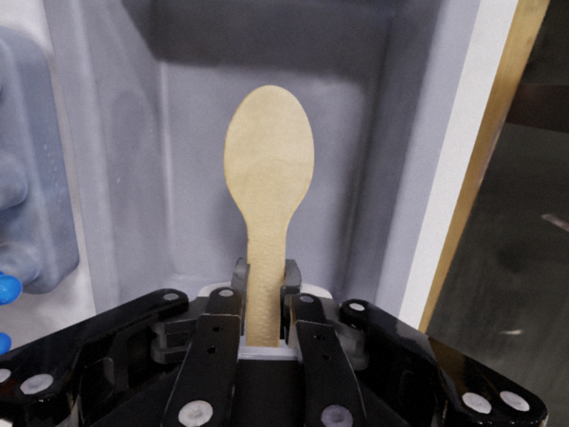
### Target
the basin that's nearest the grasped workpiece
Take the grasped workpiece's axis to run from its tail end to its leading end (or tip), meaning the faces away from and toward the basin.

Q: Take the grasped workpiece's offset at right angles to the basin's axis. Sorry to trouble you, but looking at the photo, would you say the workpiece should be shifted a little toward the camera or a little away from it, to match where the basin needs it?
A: toward
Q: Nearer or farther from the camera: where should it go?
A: nearer
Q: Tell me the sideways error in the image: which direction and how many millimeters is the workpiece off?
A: Right, 20.1 mm
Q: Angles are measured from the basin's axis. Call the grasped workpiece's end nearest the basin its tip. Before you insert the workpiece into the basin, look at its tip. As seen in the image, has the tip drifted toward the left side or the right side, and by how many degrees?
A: The left side, 2 degrees
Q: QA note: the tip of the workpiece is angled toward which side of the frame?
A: Left
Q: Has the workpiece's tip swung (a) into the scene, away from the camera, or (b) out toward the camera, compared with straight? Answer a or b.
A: a
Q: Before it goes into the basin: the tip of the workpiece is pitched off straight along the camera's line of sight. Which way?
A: Away from the lens
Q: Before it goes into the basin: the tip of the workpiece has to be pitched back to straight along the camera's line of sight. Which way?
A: Toward the lens
